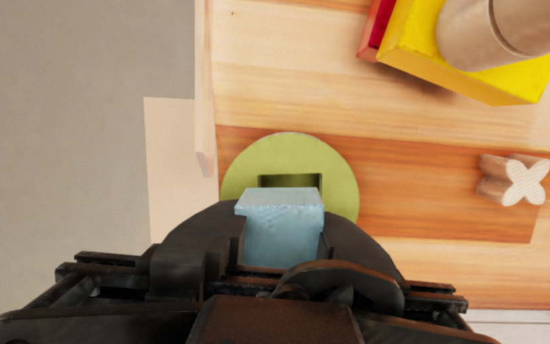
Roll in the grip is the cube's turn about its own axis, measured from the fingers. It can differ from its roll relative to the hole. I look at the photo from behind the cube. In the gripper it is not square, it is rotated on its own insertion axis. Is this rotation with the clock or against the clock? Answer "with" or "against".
against

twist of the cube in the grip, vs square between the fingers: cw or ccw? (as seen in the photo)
ccw

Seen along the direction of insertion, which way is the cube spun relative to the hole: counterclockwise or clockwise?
It's spun clockwise.

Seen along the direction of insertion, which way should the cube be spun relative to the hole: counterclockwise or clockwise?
It should be spun counterclockwise.

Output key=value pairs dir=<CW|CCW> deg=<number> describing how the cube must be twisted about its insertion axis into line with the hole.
dir=CCW deg=1.6

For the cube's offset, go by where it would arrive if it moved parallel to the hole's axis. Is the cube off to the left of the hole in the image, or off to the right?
It's off to the left.

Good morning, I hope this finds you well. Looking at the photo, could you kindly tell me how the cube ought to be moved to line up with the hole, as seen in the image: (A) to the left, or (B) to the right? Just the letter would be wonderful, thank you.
B

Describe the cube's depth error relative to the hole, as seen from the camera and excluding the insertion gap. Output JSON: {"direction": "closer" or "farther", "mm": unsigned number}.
{"direction": "closer", "mm": 0.8}
